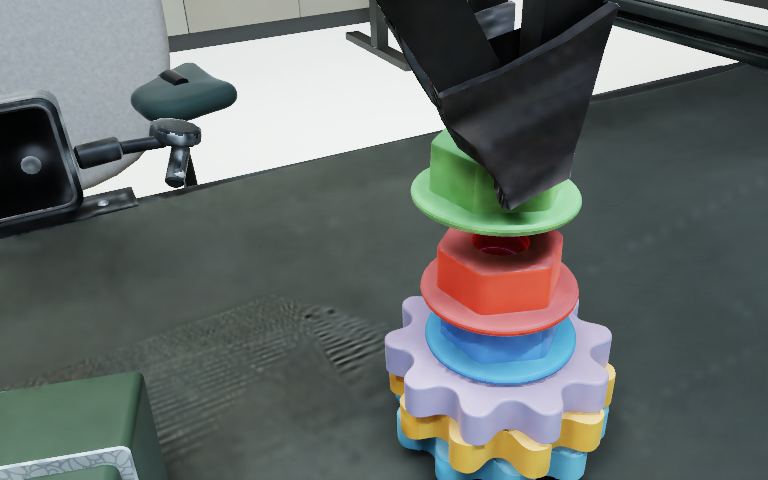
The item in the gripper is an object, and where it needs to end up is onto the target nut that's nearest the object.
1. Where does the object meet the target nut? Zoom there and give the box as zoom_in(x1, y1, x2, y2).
zoom_in(360, 80, 600, 320)
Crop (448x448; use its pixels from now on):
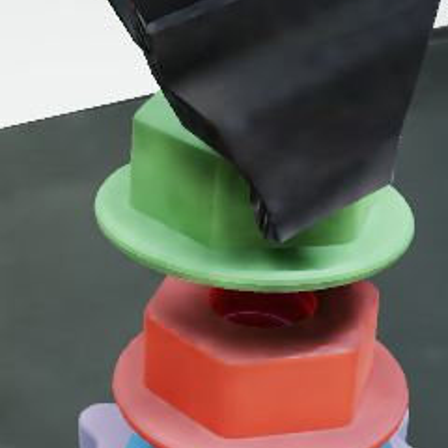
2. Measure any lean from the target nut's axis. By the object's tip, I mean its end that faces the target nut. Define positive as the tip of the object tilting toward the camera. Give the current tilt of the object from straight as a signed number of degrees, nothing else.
2.2
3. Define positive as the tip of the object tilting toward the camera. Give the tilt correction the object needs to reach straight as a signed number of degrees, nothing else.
-2.2
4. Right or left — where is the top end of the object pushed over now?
It is pushed over to the right.
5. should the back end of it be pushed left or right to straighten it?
left
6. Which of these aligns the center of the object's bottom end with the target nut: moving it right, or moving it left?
Right
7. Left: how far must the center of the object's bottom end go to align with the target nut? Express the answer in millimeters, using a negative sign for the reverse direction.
-1.8
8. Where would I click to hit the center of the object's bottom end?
(251, 221)
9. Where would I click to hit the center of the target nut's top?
(262, 297)
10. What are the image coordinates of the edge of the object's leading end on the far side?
(255, 160)
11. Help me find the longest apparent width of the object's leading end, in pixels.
317 px
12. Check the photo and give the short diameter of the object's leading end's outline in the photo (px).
135 px
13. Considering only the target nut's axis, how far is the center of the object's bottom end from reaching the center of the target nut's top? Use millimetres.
9.8 mm
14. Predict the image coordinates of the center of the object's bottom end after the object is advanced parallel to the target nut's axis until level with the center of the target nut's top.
(246, 297)
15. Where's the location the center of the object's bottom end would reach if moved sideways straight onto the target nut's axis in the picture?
(267, 221)
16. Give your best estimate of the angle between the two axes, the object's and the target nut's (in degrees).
2.8°
